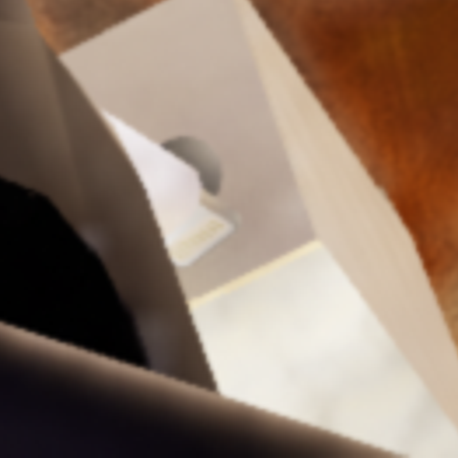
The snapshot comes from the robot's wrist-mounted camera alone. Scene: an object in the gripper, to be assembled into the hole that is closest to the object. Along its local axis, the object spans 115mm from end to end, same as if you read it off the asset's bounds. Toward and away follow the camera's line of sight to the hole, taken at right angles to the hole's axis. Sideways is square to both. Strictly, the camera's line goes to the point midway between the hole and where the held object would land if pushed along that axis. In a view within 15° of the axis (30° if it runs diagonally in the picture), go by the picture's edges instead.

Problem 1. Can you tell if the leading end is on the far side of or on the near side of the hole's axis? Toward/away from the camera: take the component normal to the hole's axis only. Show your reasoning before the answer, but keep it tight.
Leading end at (213, 243), hole at (150, 195)
Gap along the axis ≈ 0.6 mm
Pushed straight in, it lands at (216, 247)
Its miss has a component of 82.2 px to the near side
Scale that way ≈ 8.91 px/mm
Offset = 82.2 / 8.91 = 9.2 mm
Answer: near side
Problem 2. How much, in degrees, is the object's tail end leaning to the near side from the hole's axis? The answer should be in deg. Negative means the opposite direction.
3
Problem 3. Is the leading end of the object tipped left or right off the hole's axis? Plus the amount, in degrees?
15° right
